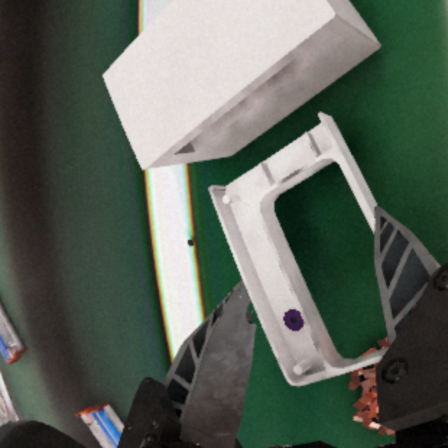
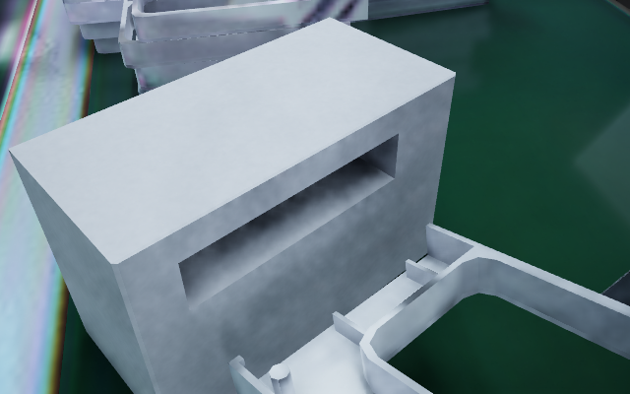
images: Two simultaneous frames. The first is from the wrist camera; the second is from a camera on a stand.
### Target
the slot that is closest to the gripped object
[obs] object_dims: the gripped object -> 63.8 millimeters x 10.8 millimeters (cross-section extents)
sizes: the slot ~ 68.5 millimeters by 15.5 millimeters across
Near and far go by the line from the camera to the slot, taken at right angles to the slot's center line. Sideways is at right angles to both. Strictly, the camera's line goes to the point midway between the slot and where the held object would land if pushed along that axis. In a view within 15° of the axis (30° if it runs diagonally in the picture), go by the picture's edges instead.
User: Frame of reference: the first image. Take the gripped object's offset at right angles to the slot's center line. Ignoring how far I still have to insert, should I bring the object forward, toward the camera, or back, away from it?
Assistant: I should bring it forward.

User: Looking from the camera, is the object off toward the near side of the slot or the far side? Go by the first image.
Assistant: Far side

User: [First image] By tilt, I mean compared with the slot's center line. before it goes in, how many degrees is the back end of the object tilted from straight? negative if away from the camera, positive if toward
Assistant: +11°

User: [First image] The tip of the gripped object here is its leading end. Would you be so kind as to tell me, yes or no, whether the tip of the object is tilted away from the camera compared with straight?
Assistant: Yes

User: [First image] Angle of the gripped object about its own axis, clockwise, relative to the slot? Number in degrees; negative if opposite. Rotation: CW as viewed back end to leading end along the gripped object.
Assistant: 1

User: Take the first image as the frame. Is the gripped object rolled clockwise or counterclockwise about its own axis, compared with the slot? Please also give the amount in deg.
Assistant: Clockwise, 1°

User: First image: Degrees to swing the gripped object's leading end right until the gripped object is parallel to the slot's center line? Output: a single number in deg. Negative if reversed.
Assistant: -6

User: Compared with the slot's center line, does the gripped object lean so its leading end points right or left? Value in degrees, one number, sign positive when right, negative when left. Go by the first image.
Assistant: 6

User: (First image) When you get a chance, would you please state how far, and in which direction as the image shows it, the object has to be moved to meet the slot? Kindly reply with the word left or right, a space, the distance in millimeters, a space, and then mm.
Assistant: left 1.6 mm

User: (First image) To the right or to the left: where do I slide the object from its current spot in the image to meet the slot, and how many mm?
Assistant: To the left, 1.6 mm
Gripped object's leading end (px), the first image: [267, 154]
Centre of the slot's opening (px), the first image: [238, 111]
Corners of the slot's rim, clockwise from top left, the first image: [173, 154], [294, 59], [310, 63], [195, 151]
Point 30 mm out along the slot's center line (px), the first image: [274, 175]
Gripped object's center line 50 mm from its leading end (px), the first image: [314, 262]
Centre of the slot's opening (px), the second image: [302, 214]
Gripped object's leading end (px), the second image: [343, 302]
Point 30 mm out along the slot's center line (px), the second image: [394, 282]
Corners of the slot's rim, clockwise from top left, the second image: [178, 263], [398, 133], [394, 178], [189, 310]
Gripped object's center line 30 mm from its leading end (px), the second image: [445, 365]
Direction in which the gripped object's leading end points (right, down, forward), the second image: [-0.65, -0.30, 0.70]
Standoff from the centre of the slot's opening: 19.2 mm
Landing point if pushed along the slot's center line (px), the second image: [290, 259]
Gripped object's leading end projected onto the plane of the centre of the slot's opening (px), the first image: [245, 117]

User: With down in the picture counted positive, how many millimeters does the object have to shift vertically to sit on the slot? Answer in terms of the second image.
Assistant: -10.6 mm

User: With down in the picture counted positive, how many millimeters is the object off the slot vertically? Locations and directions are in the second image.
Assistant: 10.6 mm
